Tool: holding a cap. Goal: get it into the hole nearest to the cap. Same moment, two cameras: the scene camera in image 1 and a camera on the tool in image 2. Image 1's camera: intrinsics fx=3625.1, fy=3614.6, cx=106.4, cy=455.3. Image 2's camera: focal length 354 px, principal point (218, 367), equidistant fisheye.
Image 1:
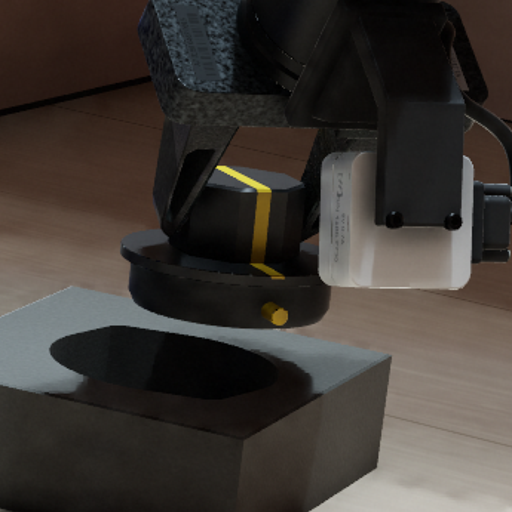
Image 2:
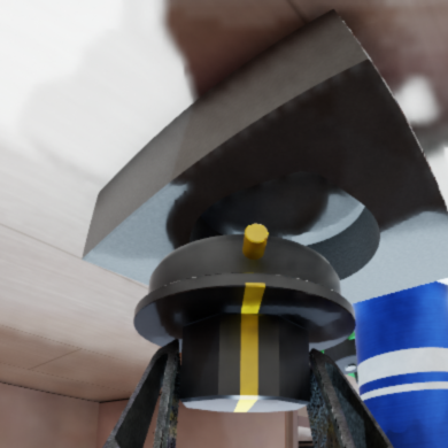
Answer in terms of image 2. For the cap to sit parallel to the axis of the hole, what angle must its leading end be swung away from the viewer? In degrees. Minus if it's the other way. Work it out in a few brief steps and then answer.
Leading end at (244, 282)
30 mm back along its center line: (244, 360)
If it were straight, that would be at (244, 359)
The difference has a component of 1.1 px away from the viewer
At about 0.82 px/mm, that's 1.1 / 0.82 = 1.3 mm
Its rear end leans asin(1.3 / 30) = 2° that way, so its leading end points toward the viewer
Answer: 2

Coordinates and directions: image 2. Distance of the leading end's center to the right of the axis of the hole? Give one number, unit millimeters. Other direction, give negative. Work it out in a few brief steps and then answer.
Leading end at (244, 282), hole at (285, 248)
Gap along the axis ≈ 21.8 mm
Pushed straight in, it lands at (244, 235)
Its miss has a component of 40.7 px to the left
Scale that way ≈ 2.43 px/mm
Offset = 40.7 / 2.43 = 16.7 mm
Answer: -16.7

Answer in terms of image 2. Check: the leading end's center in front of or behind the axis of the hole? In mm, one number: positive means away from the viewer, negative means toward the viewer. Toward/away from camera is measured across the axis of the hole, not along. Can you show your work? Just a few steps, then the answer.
Image 2: leading end at (244, 282), hole at (285, 248)
Image 1: leading end at (227, 307), hole at (164, 361)
Let g be the gap along the axis, d the offset away from image 2's camera, and s the offset to the right in image 2
s ≈ -16.8 mm
In image 2 it looks 11.9 mm out along the axis: 0.83 g + 0.56 d + 0.04 s = 11.9
In image 1 it looks 19.6 mm across the axis (right is positive): -0.52 d - 0.85 s = 19.6
Solving: g = 22.0 mm, d = -10.2 mm
Answer: -10.2
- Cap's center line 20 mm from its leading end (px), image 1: (233, 251)
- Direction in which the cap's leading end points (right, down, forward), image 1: [-0.09, 0.96, 0.25]
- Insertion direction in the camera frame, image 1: [-0.11, 0.95, 0.29]
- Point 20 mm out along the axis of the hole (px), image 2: (288, 289)
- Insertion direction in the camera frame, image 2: [0.03, -0.97, 0.25]
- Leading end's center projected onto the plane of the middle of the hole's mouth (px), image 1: (220, 367)

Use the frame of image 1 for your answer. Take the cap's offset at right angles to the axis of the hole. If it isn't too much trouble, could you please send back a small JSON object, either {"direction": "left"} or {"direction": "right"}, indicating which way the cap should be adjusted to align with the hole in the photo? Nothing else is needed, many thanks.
{"direction": "left"}
